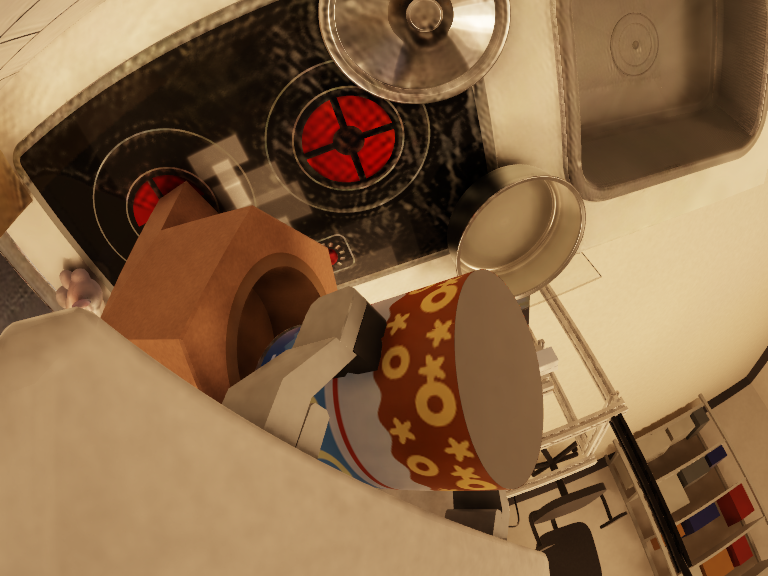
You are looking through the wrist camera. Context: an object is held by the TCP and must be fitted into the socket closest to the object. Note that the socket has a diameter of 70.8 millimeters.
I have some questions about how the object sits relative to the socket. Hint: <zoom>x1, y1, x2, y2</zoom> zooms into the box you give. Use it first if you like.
<zoom>110, 106, 580, 576</zoom>
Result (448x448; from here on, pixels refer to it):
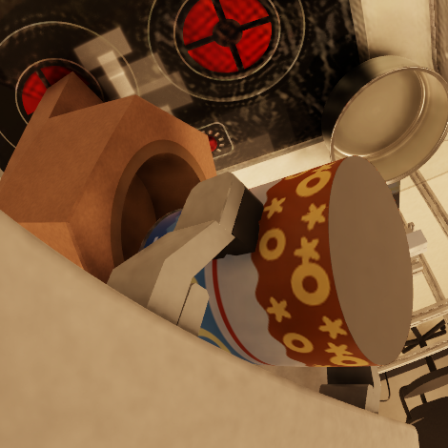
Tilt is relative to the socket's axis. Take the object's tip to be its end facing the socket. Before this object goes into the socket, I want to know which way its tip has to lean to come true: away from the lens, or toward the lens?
Toward the lens
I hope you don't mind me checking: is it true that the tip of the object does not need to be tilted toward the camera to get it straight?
No
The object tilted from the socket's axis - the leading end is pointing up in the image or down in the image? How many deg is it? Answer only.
down, 7°
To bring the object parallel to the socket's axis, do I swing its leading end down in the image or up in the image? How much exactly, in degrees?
up, 7°
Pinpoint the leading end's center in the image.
[199, 284]
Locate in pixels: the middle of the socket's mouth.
[174, 233]
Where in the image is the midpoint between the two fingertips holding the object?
[301, 254]
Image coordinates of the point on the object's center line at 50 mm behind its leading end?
[299, 271]
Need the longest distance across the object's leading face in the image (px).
154 px
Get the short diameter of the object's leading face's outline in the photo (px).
116 px
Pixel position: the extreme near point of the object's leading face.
[133, 289]
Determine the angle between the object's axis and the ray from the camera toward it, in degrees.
42°
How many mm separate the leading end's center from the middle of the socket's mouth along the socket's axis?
12.2 mm
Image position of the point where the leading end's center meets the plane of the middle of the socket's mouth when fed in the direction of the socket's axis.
[175, 282]
